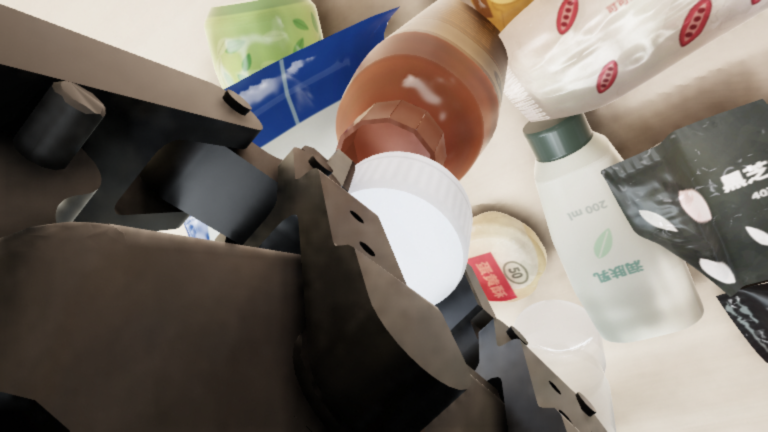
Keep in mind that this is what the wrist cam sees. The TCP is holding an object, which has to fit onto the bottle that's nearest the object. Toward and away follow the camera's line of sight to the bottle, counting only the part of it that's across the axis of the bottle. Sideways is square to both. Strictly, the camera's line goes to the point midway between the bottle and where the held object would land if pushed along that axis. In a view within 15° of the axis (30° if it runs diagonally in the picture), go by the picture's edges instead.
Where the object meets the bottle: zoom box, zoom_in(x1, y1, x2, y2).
zoom_in(280, 50, 540, 310)
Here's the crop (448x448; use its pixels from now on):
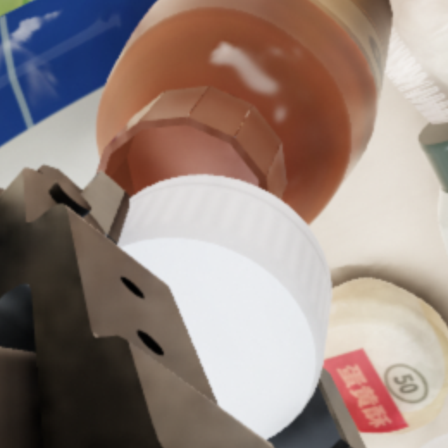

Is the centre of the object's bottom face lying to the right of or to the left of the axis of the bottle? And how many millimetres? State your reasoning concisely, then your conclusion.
Leading end at (212, 281), bottle at (180, 206)
Gap along the axis ≈ 15.5 mm
Pushed straight on, it lands at (231, 239)
Its miss has a component of 60.4 px right
Scale that way ≈ 5.64 px/mm
Offset = 60.4 / 5.64 = 10.7 mm
Answer: Right, 10.7 mm

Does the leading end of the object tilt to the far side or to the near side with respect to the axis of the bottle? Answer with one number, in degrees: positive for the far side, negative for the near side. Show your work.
If it were straight, the object would be seen about 32° from end-on
It's seen about 32° from end-on
Its back end leans 32 - 32 = 0°
Answer: 0

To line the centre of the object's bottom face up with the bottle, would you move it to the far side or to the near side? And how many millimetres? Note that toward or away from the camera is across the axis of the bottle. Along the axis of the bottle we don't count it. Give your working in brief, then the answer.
Leading end at (212, 281), bottle at (180, 206)
Gap along the axis ≈ 15.5 mm
Pushed straight on, it lands at (231, 239)
Its miss has a component of 5.5 px to the far side
Scale that way ≈ 4.95 px/mm
Offset = 5.5 / 4.95 = 1.1 mm
Answer: Near side, 1.1 mm
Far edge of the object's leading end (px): (166, 364)
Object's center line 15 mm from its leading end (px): (193, 331)
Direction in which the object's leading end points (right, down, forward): [0.21, -0.49, 0.84]
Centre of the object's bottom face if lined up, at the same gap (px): (156, 246)
